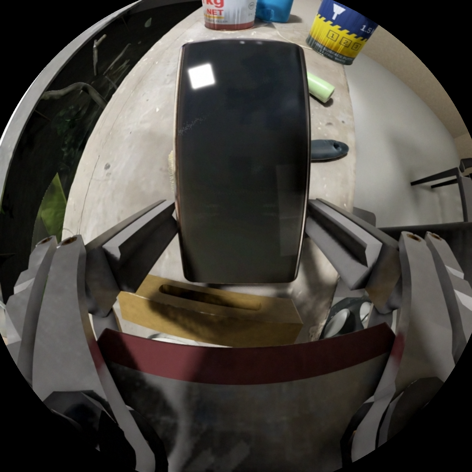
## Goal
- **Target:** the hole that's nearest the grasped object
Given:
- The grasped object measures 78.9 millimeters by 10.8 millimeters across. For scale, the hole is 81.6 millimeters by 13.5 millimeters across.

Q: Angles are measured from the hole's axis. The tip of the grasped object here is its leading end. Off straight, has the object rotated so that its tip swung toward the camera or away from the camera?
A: Away from the camera
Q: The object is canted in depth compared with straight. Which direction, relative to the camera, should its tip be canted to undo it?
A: Toward the camera
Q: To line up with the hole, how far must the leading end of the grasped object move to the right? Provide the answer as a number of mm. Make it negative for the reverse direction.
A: -20
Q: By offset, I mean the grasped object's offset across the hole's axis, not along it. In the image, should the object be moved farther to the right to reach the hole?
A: No
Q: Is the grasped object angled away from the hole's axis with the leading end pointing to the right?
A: yes
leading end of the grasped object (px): [240, 280]
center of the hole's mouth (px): [209, 298]
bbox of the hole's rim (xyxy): [158, 284, 261, 310]
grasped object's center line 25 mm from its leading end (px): [241, 247]
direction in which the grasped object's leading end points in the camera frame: [0.00, 0.94, 0.35]
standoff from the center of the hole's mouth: 22 mm
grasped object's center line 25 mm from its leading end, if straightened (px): [247, 246]
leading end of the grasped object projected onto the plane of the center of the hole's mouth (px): [235, 306]
